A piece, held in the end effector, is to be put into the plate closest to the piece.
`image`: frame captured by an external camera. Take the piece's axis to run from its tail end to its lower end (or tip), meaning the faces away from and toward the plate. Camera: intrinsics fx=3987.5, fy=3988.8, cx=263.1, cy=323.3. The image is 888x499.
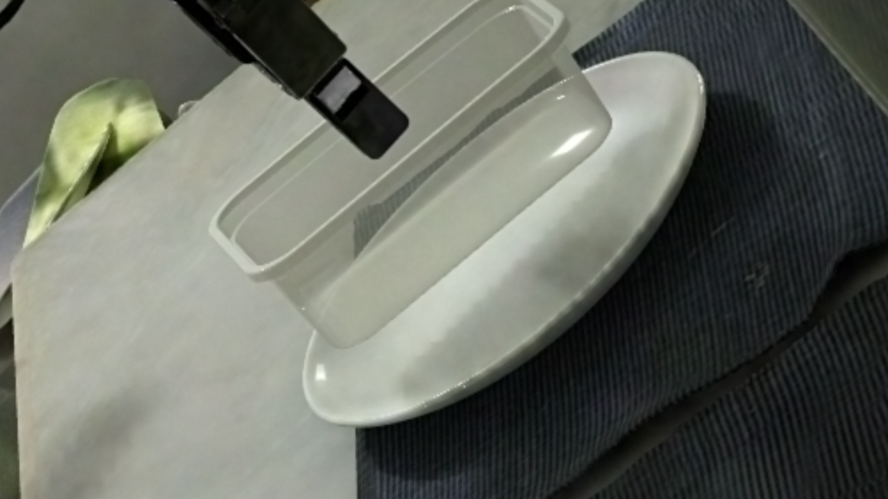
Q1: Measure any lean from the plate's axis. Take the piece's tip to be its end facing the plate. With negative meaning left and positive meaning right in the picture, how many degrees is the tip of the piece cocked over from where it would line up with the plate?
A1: -4.7°
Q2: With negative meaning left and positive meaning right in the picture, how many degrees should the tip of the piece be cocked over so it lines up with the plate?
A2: 4.7°
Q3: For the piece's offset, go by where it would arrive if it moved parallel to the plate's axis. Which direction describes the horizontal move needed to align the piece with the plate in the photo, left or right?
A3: Right
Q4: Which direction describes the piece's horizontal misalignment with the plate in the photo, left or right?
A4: Left
